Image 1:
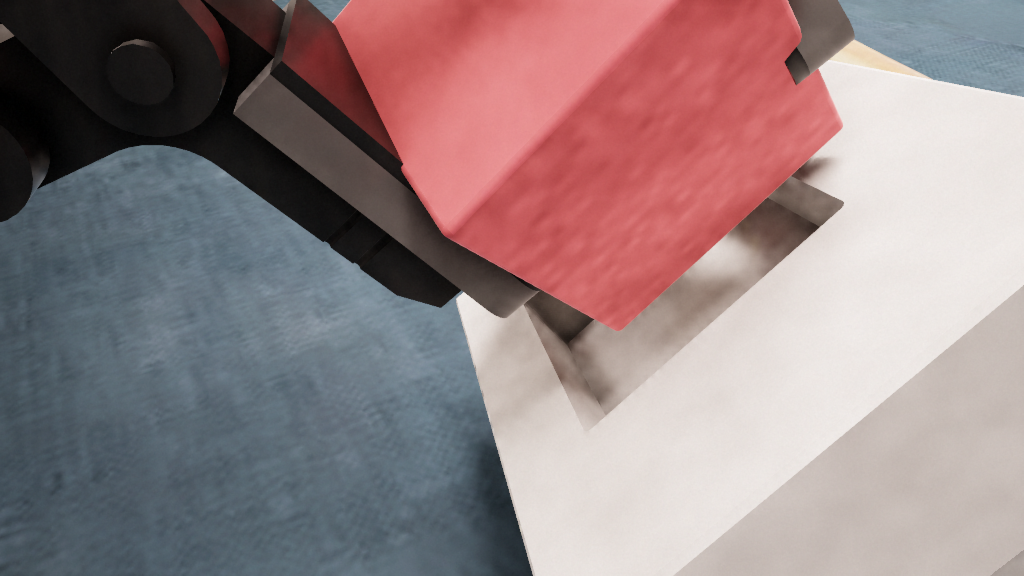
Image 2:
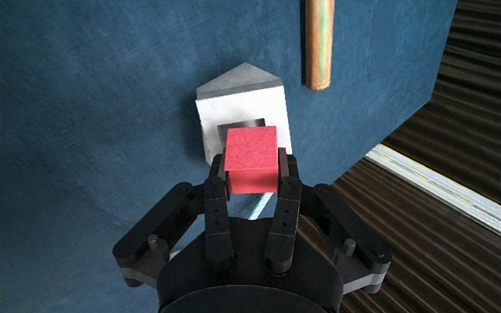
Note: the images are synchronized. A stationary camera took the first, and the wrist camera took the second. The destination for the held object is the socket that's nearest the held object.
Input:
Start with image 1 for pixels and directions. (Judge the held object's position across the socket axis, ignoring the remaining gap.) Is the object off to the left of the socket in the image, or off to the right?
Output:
It's off to the right.
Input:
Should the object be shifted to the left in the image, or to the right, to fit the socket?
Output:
It should be shifted to the left.
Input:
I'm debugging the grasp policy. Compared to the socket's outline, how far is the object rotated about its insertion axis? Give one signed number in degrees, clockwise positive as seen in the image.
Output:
4°
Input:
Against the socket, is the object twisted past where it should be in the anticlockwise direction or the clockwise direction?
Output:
clockwise
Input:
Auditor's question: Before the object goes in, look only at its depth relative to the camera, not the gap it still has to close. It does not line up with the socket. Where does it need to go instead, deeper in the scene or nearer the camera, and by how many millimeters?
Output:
Nearer the camera, 5.7 mm
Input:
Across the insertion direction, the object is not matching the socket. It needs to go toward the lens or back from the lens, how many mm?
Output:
Toward the lens, 5.7 mm.
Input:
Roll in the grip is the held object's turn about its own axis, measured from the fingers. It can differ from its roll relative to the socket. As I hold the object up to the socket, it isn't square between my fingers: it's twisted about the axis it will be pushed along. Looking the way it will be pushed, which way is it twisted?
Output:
Counterclockwise
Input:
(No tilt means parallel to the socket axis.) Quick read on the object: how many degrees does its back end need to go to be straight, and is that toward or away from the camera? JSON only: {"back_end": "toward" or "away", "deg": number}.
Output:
{"back_end": "away", "deg": 31}
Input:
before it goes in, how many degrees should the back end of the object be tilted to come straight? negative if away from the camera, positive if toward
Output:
-31°
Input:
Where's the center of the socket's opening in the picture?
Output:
(653, 262)
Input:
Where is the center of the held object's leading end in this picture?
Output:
(643, 150)
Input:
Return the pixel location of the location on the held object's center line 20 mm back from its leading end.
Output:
(569, 72)
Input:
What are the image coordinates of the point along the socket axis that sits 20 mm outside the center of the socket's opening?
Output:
(555, 156)
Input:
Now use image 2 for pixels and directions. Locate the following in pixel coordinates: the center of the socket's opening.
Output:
(244, 143)
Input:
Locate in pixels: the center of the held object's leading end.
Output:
(254, 141)
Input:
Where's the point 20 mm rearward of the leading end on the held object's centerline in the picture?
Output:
(254, 163)
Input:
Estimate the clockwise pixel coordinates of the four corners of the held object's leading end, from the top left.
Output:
(227, 128), (276, 125), (278, 152), (235, 155)
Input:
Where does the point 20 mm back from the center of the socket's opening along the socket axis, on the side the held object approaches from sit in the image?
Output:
(243, 154)
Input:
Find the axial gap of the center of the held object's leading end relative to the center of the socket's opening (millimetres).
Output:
10.4
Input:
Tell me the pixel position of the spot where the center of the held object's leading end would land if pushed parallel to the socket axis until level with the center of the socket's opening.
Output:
(254, 136)
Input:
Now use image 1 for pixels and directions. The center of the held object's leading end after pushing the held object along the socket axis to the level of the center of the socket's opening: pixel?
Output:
(689, 204)
